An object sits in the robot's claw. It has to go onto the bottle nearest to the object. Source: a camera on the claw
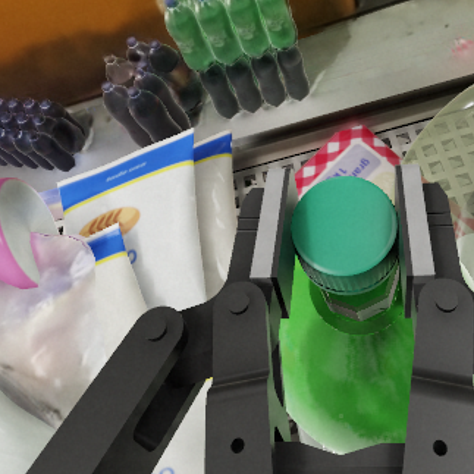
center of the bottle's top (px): (355, 267)
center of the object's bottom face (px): (348, 243)
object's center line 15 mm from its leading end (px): (343, 224)
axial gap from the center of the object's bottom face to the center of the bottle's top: 2 mm
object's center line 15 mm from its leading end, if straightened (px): (343, 224)
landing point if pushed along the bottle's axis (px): (348, 245)
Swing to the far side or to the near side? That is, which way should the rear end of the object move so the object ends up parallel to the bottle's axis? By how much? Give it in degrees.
0°
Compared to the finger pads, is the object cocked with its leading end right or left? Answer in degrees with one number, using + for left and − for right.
-2
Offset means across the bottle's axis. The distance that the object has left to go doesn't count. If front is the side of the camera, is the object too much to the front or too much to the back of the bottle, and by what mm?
Too much to the back, 7 mm.
